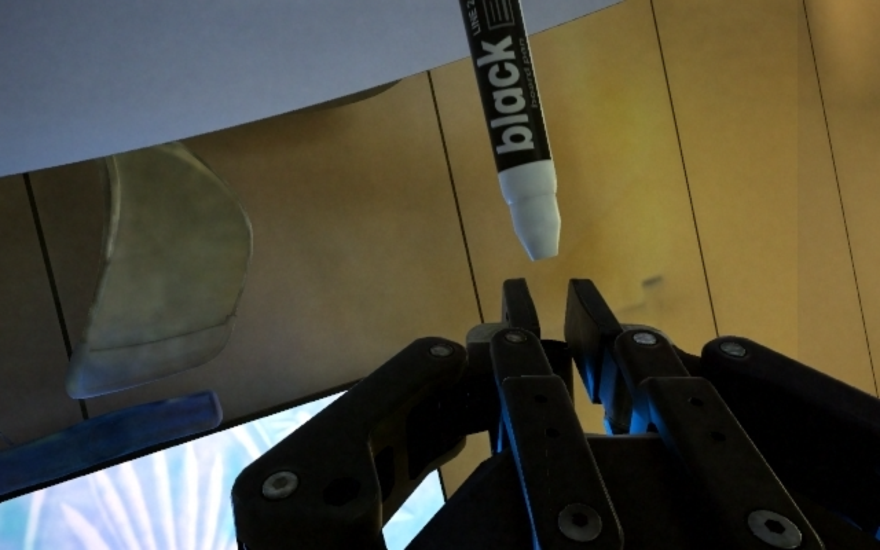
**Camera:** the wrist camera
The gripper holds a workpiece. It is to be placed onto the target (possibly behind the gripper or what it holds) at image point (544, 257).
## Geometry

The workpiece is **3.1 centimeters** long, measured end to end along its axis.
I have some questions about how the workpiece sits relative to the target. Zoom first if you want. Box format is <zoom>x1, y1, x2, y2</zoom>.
<zoom>470, 220, 630, 380</zoom>
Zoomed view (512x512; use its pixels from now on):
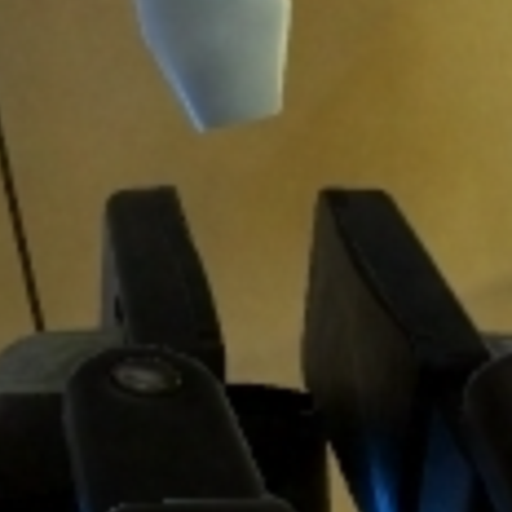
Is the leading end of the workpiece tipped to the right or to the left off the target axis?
right
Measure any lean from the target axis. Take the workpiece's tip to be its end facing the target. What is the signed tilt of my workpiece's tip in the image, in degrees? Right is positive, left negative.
14°
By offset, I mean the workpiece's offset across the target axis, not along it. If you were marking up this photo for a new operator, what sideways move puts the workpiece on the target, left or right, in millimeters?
Right, 4.9 mm
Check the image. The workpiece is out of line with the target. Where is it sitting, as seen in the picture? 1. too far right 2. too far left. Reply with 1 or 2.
2
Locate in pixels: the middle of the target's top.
(238, 121)
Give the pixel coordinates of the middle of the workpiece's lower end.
(245, 398)
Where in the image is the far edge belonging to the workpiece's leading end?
(243, 382)
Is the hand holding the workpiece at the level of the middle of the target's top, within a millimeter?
no
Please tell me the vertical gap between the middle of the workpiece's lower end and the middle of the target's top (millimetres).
26.4 mm
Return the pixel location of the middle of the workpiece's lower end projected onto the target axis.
(294, 385)
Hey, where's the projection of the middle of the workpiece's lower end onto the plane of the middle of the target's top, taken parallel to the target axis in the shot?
(188, 133)
